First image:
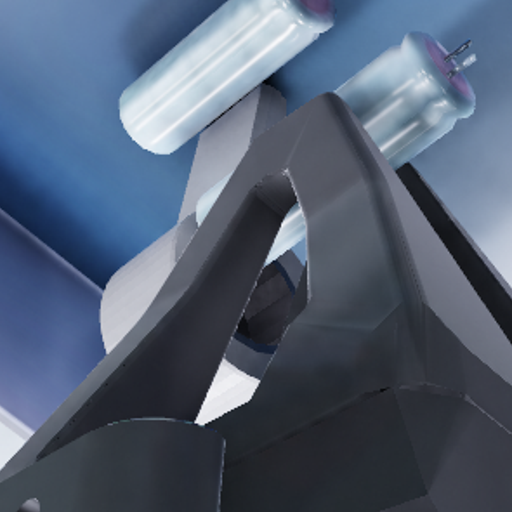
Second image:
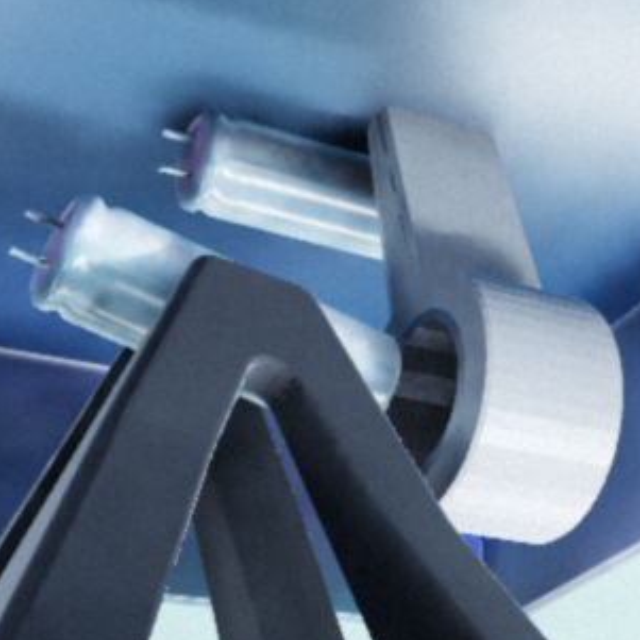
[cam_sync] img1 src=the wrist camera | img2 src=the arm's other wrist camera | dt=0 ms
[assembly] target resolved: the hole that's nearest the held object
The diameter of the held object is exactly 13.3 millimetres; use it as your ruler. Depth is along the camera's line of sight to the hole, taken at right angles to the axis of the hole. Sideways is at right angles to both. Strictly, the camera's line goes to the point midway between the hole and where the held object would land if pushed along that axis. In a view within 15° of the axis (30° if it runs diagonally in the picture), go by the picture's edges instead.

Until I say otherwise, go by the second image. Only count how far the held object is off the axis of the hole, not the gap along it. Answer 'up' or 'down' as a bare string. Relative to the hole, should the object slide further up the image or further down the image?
up
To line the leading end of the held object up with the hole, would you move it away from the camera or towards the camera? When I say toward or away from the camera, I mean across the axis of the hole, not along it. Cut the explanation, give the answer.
towards
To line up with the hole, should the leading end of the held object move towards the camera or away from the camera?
towards
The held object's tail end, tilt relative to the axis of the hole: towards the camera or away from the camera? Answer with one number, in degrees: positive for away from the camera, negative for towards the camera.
2.8
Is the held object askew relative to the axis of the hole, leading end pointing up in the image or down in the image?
down
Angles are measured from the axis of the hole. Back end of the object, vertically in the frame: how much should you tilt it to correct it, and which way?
12.2°, down
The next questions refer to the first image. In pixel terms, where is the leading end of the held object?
[225, 236]
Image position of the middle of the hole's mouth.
[252, 292]
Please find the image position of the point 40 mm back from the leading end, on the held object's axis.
[444, 69]
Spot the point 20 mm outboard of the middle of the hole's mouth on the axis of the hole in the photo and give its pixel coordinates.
[348, 227]
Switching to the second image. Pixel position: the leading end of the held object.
[372, 390]
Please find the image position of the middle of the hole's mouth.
[420, 392]
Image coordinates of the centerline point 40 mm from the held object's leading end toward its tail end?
[59, 248]
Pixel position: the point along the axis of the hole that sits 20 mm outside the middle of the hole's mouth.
[257, 360]
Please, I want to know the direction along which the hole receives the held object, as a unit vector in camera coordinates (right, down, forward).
[0.86, 0.24, 0.45]
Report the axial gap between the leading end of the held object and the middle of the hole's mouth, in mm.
2 mm
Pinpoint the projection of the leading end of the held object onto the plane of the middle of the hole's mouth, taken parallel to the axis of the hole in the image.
[385, 393]
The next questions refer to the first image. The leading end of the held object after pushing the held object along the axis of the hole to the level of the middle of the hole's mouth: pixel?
[218, 242]
